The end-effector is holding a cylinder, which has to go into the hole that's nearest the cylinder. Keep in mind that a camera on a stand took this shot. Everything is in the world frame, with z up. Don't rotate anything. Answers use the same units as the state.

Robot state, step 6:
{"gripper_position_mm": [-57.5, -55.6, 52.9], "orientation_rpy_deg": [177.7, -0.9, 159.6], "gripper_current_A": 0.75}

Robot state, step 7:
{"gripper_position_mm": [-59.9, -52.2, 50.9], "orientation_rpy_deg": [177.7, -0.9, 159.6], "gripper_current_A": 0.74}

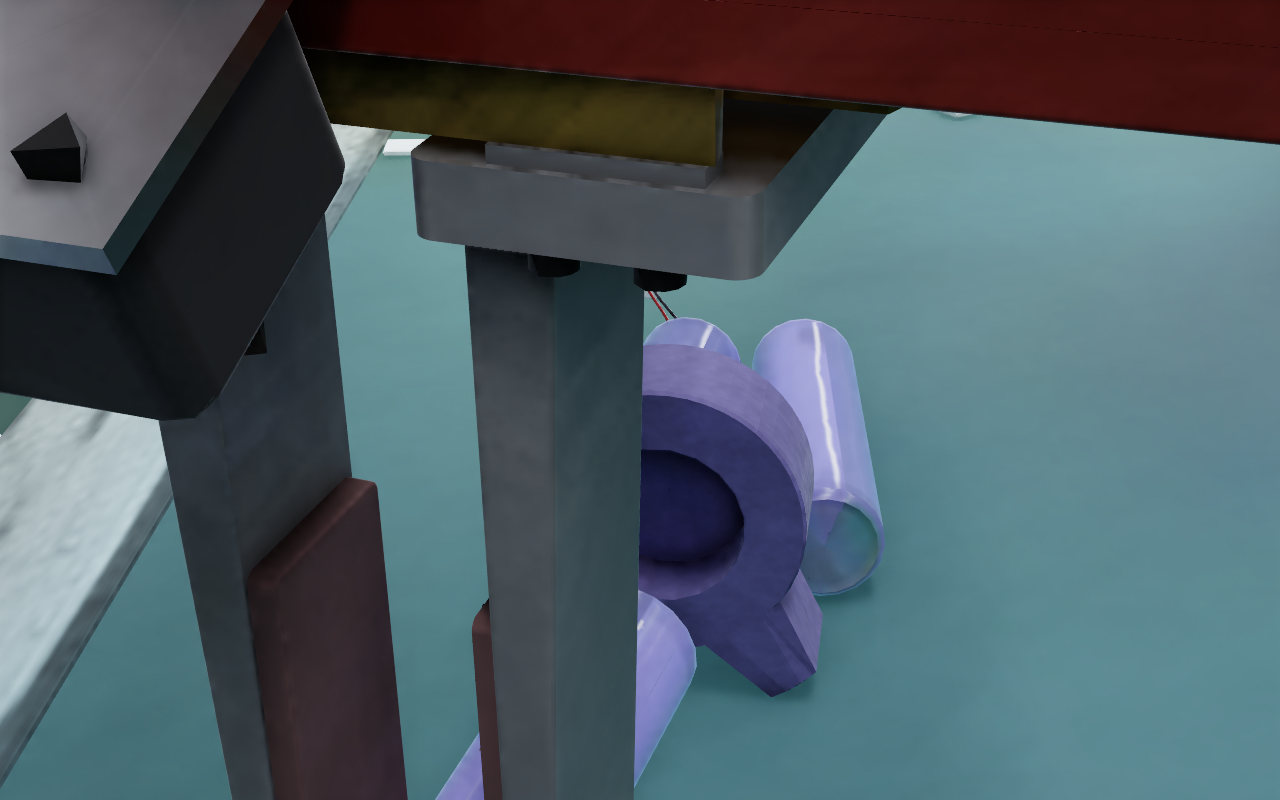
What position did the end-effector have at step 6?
[-57.5, -55.6, 52.9]
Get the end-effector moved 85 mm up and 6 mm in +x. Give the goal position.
[-53.9, -52.2, 135.9]
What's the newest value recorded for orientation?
[177.7, -0.9, 159.6]
